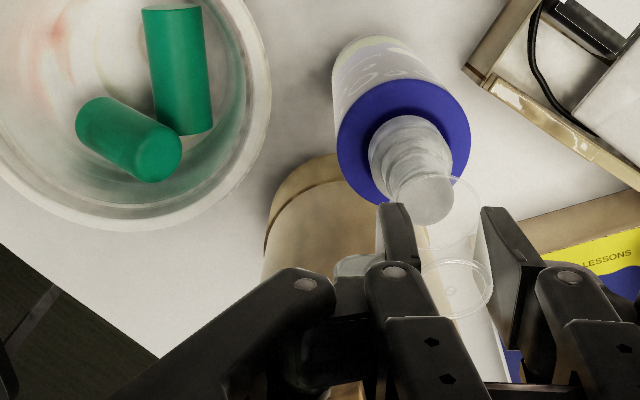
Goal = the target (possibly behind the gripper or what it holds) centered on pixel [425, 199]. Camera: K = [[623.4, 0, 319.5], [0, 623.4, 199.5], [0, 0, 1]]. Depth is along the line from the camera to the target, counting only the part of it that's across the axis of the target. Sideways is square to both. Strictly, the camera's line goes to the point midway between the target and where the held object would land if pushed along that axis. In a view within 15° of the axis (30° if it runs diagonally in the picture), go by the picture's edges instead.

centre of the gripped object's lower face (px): [433, 213]
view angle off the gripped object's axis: 37.0 degrees
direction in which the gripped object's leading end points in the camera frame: [0.02, -0.57, 0.82]
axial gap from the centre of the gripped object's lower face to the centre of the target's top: 4.5 mm
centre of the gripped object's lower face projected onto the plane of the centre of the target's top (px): [431, 207]

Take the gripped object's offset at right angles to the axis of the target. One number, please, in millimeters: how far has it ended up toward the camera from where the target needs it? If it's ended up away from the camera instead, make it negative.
-2.9 mm

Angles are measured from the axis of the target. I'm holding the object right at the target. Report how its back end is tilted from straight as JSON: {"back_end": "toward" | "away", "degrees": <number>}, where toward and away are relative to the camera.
{"back_end": "away", "degrees": 11.2}

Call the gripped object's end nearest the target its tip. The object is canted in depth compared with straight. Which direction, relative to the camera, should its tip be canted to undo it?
Away from the camera

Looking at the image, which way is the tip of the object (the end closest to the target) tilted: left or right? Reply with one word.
right

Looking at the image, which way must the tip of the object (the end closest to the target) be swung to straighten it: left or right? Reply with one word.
left
